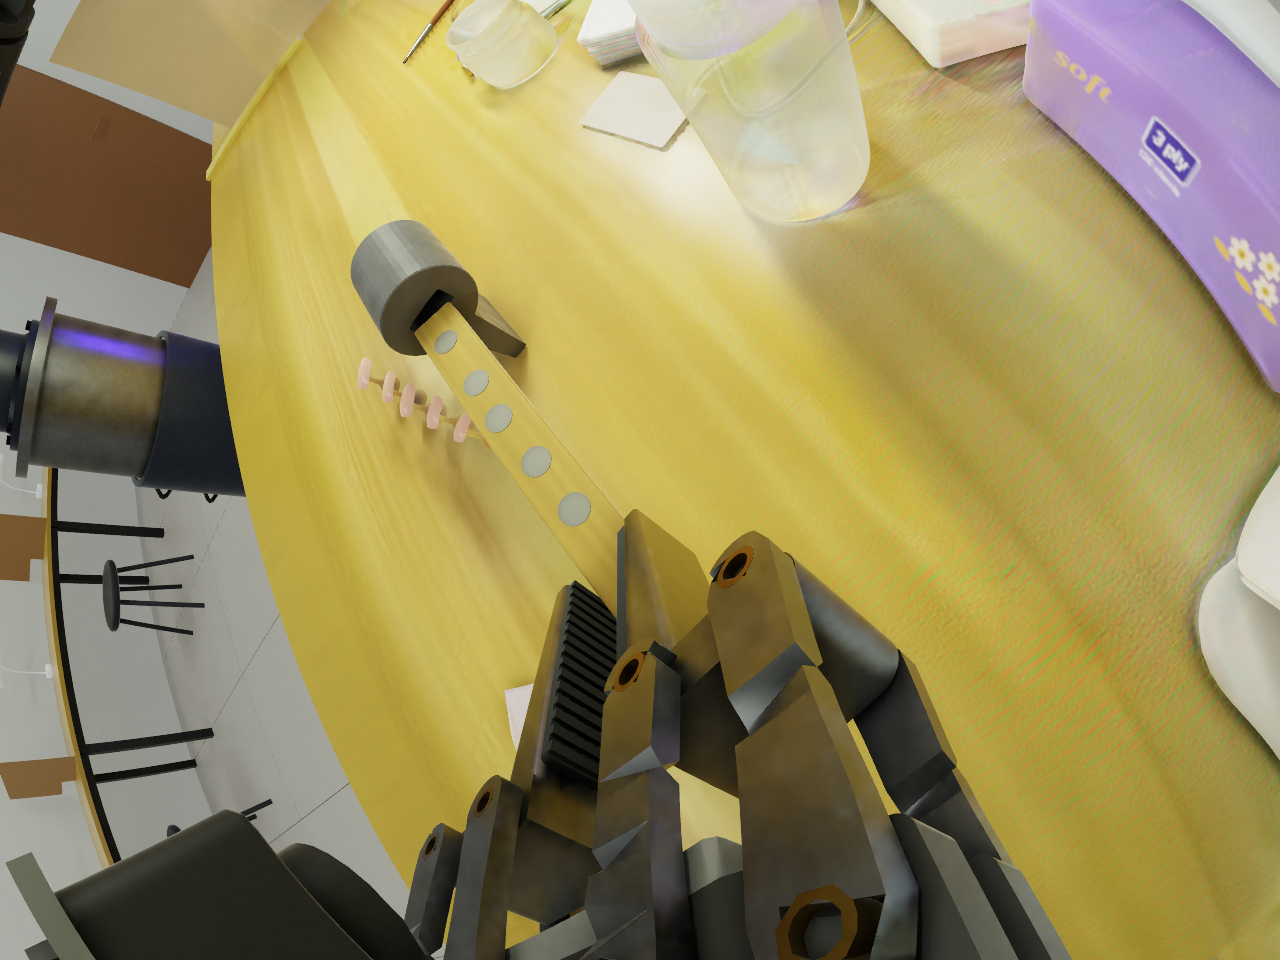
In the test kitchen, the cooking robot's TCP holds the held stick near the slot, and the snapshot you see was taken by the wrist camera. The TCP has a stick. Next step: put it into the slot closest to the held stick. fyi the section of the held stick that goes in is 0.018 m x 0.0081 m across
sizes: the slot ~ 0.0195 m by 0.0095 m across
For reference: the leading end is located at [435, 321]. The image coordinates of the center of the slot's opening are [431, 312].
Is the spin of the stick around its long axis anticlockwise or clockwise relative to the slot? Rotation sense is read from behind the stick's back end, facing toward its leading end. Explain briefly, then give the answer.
Across its leading end, its midline runs from [418, 337] to [453, 305]
Matched to the slot, that would run from [422, 340] to [449, 302]
So it's rolled about 16° clockwise
Answer: clockwise
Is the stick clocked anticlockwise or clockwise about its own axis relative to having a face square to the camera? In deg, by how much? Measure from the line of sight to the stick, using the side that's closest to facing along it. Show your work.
Across its leading end, its midline runs from [418, 337] to [453, 305]
Square to the camera, that would run from [416, 336] to [454, 307]
So it's rolled about 8° anticlockwise
Answer: 8° anticlockwise
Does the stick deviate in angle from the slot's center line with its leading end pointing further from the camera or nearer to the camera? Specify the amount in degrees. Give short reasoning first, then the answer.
Leading end at [435, 321]
50 mm back along its center line: [494, 401]
If it were straight, that would be at [496, 404]
The difference has a component of 3.1 px nearer to the camera
At about 1.84 px/mm, that's 3.1 / 1.84 = 1.7 mm
Its back end leans asin(1.7 / 50) = 2° that way, so its leading end points further from the camera
Answer: 2° further
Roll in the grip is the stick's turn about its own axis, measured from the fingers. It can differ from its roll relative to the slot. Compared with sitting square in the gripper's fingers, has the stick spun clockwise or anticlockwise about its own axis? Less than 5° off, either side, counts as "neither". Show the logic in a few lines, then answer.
Across its leading end, its midline runs from [418, 337] to [453, 305]
Square in the fingers, that would run from [422, 340] to [449, 303]
So it's rolled about 14° clockwise
Answer: clockwise
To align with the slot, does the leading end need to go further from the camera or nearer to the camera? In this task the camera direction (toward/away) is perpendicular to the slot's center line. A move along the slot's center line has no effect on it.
nearer
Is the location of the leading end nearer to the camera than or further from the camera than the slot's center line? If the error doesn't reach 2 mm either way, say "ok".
further
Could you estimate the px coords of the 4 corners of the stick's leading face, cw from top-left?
[412, 332], [448, 300], [458, 311], [424, 342]
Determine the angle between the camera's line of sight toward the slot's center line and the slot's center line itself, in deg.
41
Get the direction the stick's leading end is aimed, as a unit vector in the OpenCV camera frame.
[-0.60, -0.69, 0.41]
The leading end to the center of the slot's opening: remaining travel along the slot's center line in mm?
2.2 mm
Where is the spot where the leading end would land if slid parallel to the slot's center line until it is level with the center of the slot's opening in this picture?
[433, 318]
